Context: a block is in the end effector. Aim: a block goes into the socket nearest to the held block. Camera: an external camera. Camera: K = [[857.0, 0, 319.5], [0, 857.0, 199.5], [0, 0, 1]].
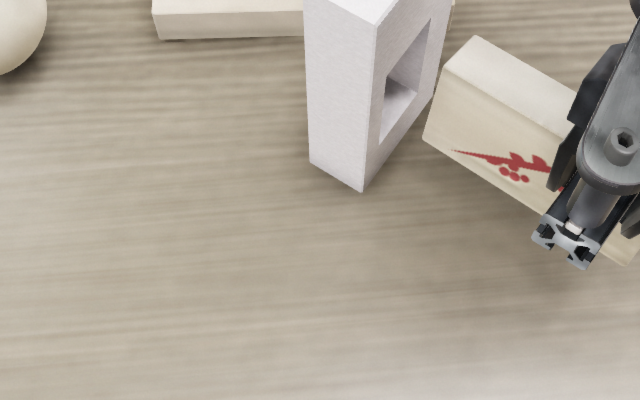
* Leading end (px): [446, 88]
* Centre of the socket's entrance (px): [403, 85]
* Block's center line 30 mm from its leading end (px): [546, 149]
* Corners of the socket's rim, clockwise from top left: [431, 17], [417, 92], [378, 146], [386, 76]
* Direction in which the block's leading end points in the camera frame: [-0.79, -0.54, 0.29]
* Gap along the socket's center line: 0.89 cm
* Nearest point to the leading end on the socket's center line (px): [433, 102]
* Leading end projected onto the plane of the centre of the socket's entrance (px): [417, 72]
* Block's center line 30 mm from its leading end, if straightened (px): [549, 145]

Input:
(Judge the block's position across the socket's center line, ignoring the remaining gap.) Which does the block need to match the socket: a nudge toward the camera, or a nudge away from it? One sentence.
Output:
It needs a nudge toward the camera.

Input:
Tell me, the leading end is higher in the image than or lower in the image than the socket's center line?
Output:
Higher

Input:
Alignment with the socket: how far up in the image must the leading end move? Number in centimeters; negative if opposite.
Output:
-0.46

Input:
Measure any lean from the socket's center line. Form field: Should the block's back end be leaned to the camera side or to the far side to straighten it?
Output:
The back end should be leaned 3° to the far side.

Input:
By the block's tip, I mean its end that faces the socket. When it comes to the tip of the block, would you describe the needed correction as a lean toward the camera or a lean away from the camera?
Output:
Toward

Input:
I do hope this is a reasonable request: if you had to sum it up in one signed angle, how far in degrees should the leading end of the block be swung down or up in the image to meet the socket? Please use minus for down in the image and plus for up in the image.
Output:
-2°

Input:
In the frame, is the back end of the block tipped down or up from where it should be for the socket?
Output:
down

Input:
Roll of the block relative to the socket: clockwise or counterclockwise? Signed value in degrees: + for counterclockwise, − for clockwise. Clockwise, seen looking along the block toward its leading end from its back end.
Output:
-11

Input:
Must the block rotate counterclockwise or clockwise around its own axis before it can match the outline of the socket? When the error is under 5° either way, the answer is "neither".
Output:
Counterclockwise
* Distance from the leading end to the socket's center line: 0.79 cm
